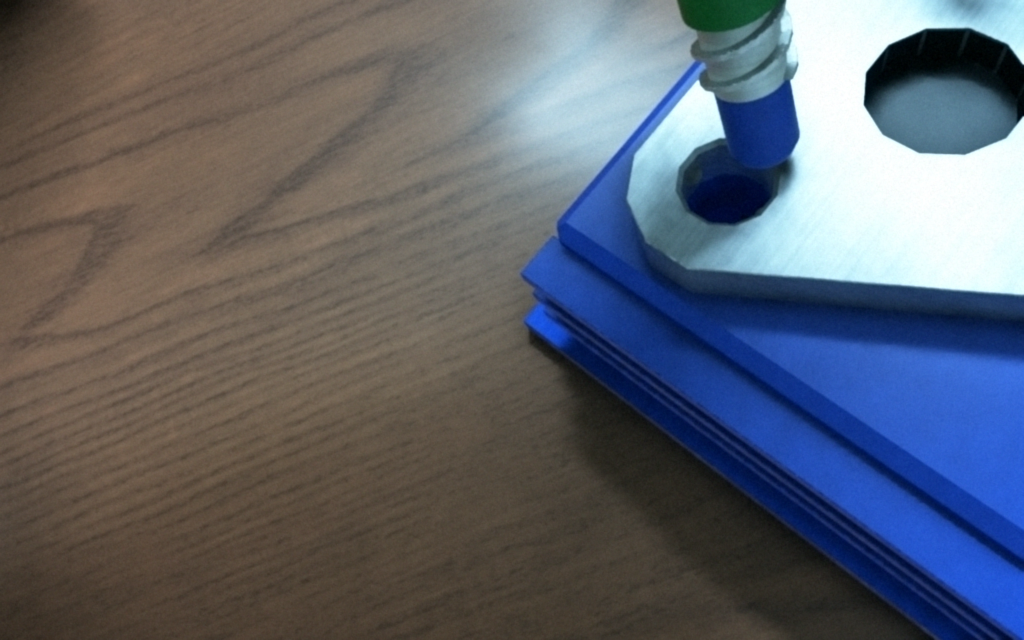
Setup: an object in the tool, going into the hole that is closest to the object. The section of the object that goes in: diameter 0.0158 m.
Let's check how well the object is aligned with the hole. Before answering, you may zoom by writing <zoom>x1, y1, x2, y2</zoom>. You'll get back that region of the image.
<zoom>600, 0, 970, 370</zoom>
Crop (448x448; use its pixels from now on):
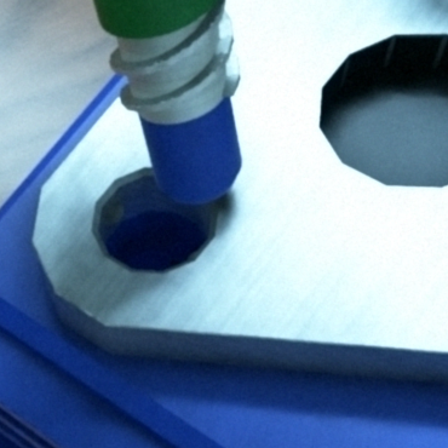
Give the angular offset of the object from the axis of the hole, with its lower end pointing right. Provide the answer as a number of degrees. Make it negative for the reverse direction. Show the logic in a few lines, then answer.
Lower end at [200, 181]
30 mm back along its center line: [170, 47]
If it were straight, that would be at [205, 81]
The difference has a component of 35.1 px left
At about 6.37 px/mm, that's 35.1 / 6.37 = 5.5 mm
Its tail end leans asin(5.5 / 30) = 11° that way, so its lower end points right
Answer: 11
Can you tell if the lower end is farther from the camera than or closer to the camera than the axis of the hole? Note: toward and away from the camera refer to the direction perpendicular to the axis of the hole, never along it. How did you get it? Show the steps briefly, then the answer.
Lower end at [200, 181], hole at [154, 219]
Gap along the axis ≈ 4.1 mm
Pushed straight in, it lands at [200, 192]
Its miss has a component of 24.5 px farther from the camera
Scale that way ≈ 4.54 px/mm
Offset = 24.5 / 4.54 = 5.4 mm
Answer: farther
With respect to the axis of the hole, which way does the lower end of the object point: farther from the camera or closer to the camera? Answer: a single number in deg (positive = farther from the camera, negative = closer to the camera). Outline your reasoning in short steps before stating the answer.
If it were straight, the object would be seen about 32° from end-on
It's seen about 49° from end-on
Its tail end leans 49 - 32 = 17° farther from the camera, so its lower end points closer to the camera
Answer: -17
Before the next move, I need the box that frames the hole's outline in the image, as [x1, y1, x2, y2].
[95, 169, 214, 270]
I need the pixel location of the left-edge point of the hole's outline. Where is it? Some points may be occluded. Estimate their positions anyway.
[94, 221]
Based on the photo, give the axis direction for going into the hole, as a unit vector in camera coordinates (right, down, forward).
[0.26, 0.35, 0.90]
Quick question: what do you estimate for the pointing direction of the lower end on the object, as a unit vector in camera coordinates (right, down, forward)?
[0.39, 0.60, 0.70]
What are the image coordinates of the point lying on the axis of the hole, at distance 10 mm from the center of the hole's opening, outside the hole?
[153, 191]
